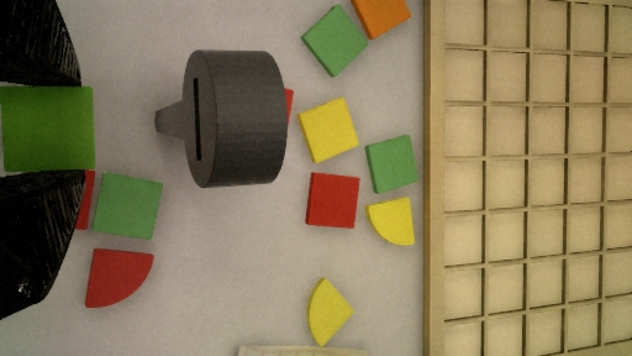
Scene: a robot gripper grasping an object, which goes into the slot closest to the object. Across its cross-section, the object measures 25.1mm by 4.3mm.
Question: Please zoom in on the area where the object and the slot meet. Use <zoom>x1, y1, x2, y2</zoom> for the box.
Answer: <zoom>0, 0, 290, 290</zoom>
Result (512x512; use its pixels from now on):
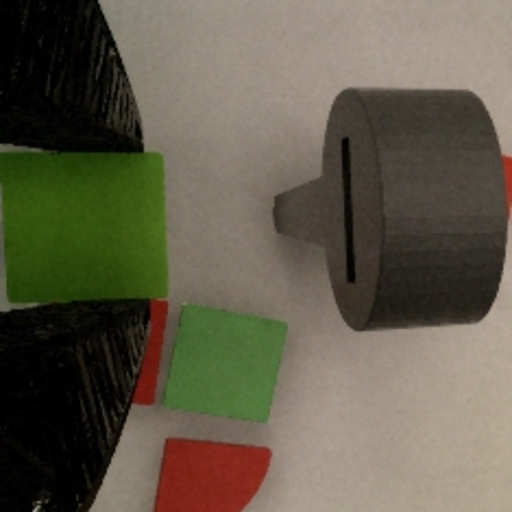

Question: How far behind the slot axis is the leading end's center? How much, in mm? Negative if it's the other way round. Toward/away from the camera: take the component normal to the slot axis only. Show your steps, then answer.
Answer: Leading end at (166, 225), slot at (348, 211)
Gap along the axis ≈ 32.4 mm
Pushed straight in, it lands at (350, 220)
Its miss has a component of 2.0 px toward the viewer
Scale that way ≈ 1.33 px/mm
Offset = 2.0 / 1.33 = 1.5 mm
=> -1.5

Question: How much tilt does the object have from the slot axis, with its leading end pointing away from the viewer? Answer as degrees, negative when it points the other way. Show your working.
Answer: If it were straight, the object would be seen about 85° from end-on
It's seen about 91° from end-on
Its tail end leans 91 - 85 = 6° away from the viewer, so its leading end points toward the viewer
=> -6
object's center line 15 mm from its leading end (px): (72, 227)
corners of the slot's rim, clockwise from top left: (341, 139), (348, 137), (355, 283), (347, 282)
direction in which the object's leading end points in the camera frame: [0.95, -0.04, 0.29]
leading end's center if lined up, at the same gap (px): (164, 215)
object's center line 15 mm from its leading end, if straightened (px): (72, 228)
